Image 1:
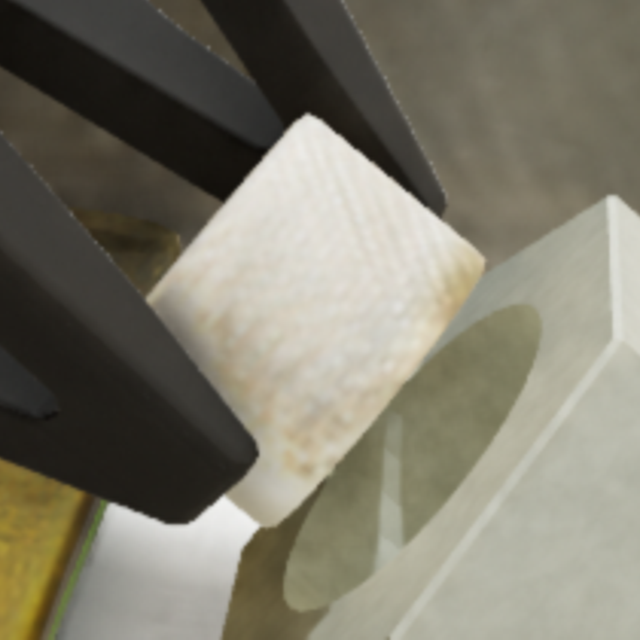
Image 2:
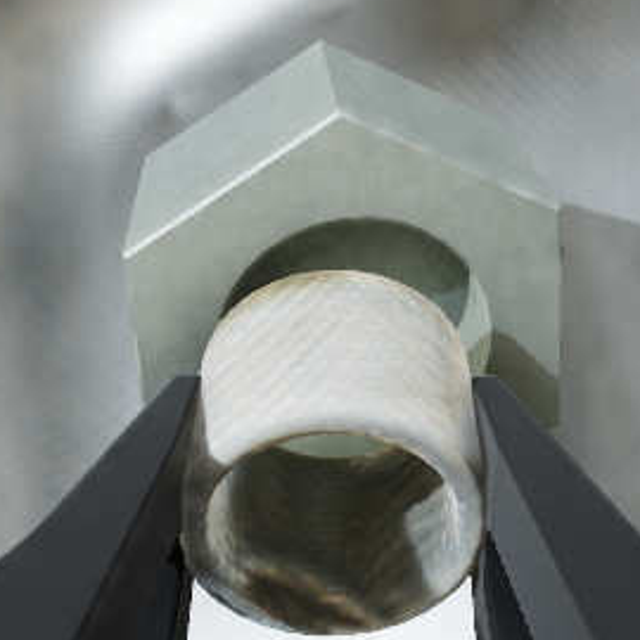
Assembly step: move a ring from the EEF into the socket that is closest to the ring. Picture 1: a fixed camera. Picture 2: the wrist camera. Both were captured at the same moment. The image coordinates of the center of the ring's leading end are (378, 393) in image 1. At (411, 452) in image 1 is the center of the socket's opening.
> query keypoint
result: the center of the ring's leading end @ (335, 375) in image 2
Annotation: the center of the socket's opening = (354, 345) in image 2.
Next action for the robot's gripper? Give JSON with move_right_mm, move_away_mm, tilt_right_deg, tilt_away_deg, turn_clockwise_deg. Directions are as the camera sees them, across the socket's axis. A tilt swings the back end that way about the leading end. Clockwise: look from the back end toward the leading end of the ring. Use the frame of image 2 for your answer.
{"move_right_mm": 2.7, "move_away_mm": 0.0, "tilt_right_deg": 7, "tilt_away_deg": -9, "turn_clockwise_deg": 0}
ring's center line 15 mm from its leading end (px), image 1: (243, 282)
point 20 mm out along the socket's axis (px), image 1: (234, 304)
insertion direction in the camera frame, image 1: [0.72, 0.66, 0.21]
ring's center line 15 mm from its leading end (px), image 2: (333, 487)
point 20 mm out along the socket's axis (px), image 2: (376, 460)
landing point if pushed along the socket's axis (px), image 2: (331, 349)
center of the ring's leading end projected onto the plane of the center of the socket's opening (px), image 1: (421, 430)
